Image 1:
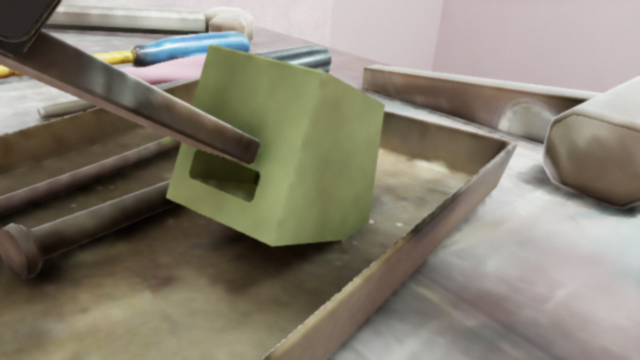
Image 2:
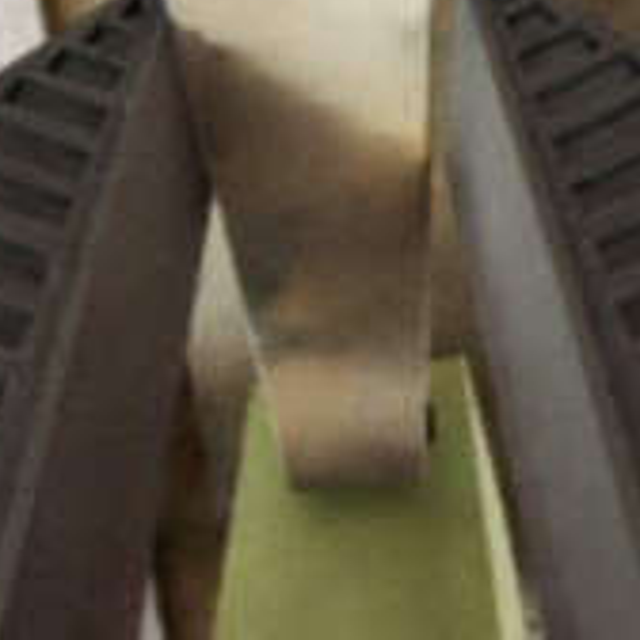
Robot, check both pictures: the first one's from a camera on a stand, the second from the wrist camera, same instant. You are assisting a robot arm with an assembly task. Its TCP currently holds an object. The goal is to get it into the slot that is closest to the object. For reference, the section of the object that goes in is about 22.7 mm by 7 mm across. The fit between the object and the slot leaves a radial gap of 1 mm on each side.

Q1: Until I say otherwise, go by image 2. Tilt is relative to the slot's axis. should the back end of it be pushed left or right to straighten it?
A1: left

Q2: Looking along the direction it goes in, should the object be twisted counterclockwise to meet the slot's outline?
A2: No.

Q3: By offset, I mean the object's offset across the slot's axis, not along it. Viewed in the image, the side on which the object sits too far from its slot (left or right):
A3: Left

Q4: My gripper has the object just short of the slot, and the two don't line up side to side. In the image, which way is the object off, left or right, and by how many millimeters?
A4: Left, 3.3 mm

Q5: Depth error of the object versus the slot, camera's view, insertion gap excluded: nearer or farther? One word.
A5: nearer

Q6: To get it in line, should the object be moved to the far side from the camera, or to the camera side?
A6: To the far side from the camera, 7.8 mm.

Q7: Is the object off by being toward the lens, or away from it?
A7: Toward the lens, 7.8 mm.

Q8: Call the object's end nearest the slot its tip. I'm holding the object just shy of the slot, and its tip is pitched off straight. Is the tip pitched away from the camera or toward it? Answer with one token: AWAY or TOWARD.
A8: AWAY

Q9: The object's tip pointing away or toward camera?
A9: away
